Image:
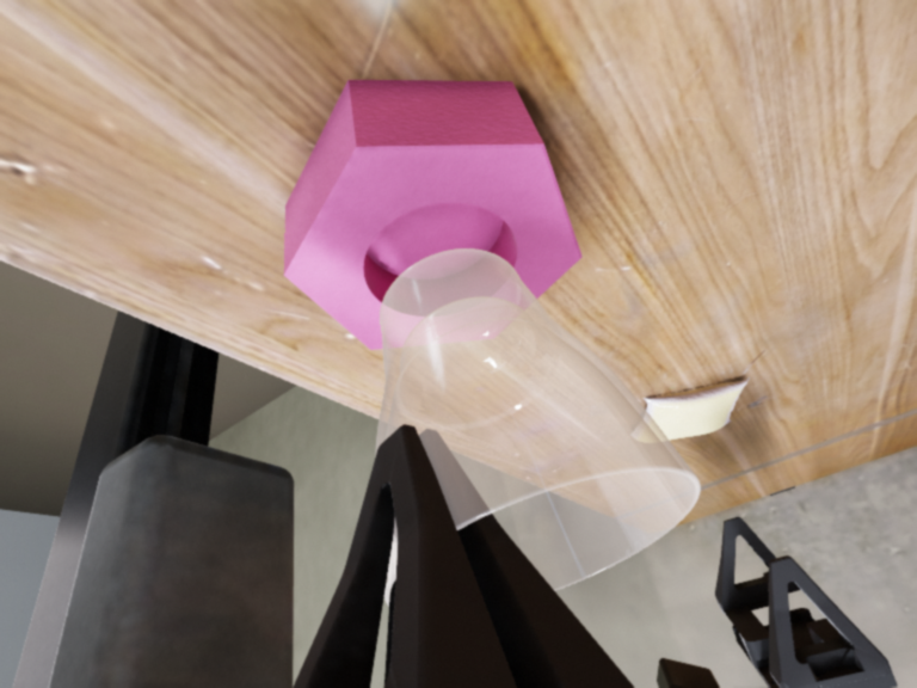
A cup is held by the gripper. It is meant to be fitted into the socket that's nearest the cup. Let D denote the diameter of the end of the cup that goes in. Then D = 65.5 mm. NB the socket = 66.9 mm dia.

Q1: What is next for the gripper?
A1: Swing the cup's tail end 6° left and 4° away from the camera, pivoting on its leading end. Shift the cup 5.7 mm toward the camera. Then slide it straight in.

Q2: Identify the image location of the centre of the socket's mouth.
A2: (441, 266)

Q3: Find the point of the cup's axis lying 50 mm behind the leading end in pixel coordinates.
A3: (486, 398)

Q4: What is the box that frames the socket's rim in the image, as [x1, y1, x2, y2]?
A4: [363, 202, 516, 316]

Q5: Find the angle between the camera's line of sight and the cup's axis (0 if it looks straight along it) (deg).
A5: 46°

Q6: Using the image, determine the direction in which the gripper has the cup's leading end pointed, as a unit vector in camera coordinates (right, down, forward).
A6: [-0.27, -0.72, 0.64]

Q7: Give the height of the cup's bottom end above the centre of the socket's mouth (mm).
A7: 16.9 mm
